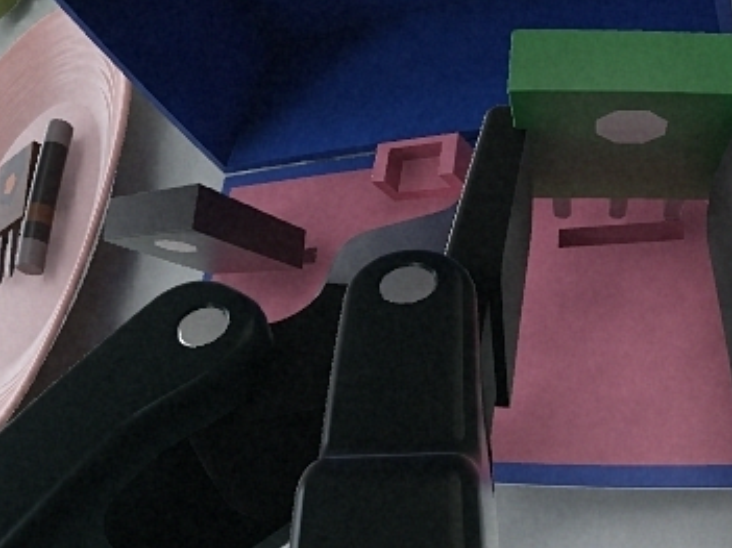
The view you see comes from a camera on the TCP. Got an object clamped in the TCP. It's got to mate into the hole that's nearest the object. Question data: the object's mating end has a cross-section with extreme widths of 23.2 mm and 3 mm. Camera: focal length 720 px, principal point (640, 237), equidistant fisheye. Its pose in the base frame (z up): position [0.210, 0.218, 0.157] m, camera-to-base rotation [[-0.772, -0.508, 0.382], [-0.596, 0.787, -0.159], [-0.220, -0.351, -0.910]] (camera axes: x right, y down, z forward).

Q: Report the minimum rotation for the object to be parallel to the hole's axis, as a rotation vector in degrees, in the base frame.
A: [-8, 15, 0]
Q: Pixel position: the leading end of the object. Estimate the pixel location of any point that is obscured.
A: (616, 216)
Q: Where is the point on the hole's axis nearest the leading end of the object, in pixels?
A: (615, 227)
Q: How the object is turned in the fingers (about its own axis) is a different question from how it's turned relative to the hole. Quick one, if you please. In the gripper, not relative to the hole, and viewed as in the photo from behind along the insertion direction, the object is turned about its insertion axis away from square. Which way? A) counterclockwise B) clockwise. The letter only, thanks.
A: A
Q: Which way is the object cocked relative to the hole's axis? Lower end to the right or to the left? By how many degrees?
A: 17° left
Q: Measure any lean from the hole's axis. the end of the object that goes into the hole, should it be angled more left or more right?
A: right
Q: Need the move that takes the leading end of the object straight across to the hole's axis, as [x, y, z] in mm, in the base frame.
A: [-1.2, 1.8, 0.0]
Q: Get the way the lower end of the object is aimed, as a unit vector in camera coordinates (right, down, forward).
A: [-0.07, 0.32, 0.94]
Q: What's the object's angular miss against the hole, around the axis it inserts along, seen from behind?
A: 2 degrees counterclockwise
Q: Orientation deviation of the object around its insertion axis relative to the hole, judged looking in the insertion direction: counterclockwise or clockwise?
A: counterclockwise
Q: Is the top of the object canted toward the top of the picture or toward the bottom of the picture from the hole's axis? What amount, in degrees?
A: 2° down
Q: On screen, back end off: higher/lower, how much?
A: Lower, 2°
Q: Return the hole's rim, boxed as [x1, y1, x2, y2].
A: [558, 220, 684, 248]
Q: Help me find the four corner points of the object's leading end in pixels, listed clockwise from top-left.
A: (558, 211), (673, 212), (673, 221), (558, 221)
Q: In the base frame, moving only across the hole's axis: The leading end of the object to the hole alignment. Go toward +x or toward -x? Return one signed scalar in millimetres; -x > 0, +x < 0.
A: 1.2
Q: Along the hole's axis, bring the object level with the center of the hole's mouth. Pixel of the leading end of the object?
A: (620, 223)
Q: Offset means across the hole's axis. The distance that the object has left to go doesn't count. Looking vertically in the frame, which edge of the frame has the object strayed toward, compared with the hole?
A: The top edge
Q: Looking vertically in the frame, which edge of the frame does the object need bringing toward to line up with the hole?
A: The bottom edge
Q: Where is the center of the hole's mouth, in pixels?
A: (620, 234)
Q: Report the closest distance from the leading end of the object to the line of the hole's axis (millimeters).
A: 2.2
